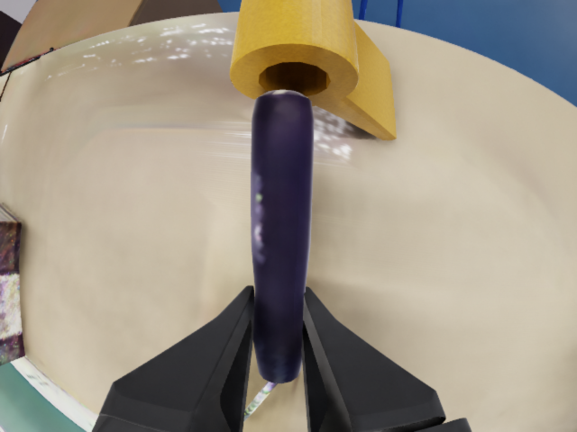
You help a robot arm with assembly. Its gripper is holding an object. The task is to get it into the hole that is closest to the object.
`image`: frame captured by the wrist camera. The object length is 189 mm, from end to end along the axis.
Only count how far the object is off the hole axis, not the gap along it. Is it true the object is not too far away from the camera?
No

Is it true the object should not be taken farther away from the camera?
Yes

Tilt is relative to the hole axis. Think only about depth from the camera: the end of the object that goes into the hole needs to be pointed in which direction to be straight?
Away from the camera

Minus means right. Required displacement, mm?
-3.5 mm

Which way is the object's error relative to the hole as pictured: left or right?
Left

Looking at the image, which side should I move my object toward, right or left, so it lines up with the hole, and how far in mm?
Right, 3.5 mm
